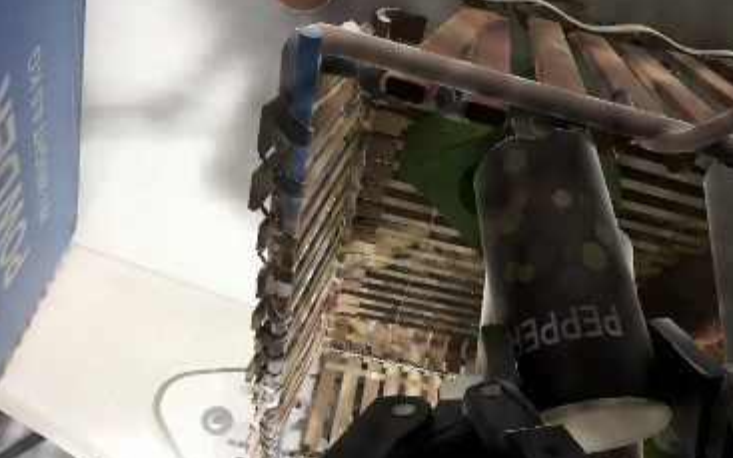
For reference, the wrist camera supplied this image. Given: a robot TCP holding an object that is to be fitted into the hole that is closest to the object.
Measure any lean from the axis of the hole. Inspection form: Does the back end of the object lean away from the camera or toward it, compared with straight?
The back end leans 3° away from the camera.
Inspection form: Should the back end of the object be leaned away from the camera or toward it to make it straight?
The back end should be leaned 3° toward the camera.
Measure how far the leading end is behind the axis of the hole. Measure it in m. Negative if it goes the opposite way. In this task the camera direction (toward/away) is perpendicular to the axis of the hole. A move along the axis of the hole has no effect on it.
-0.022
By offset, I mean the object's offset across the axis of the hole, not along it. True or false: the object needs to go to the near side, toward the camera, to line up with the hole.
False
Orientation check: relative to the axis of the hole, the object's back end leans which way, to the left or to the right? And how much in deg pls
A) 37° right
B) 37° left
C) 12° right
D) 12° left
C
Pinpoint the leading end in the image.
(534, 170)
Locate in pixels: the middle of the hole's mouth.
(513, 192)
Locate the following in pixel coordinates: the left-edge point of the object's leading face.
(474, 177)
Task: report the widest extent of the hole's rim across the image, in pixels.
114
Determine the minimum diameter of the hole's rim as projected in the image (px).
76
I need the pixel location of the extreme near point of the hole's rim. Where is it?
(515, 151)
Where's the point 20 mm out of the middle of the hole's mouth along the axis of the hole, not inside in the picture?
(510, 235)
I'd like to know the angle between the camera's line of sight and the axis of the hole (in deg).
48
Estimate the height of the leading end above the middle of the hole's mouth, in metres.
0.009
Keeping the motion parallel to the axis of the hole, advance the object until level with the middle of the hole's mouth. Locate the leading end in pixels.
(535, 150)
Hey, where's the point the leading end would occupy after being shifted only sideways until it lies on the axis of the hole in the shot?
(512, 211)
